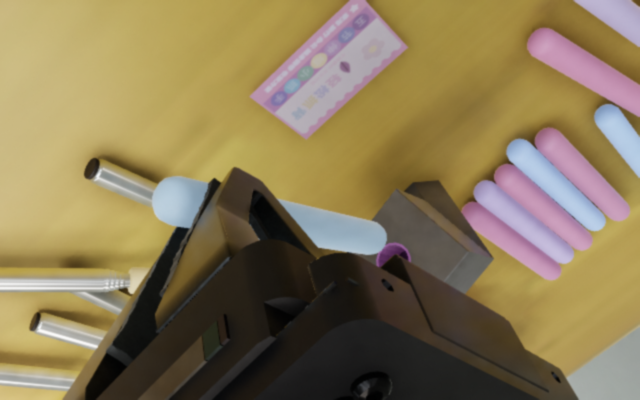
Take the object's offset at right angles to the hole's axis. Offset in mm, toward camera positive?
6.0 mm

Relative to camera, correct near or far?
Far

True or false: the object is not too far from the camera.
True

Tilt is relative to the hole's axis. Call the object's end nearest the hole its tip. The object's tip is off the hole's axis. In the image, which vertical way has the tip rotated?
Up

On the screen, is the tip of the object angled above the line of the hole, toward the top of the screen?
Yes

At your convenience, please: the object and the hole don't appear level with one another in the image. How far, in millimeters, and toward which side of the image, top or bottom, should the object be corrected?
Toward the bottom, 7.2 mm

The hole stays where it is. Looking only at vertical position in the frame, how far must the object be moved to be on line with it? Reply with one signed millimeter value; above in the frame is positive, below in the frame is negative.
-7.2 mm

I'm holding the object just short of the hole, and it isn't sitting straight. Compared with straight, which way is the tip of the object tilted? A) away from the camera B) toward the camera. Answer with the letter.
B
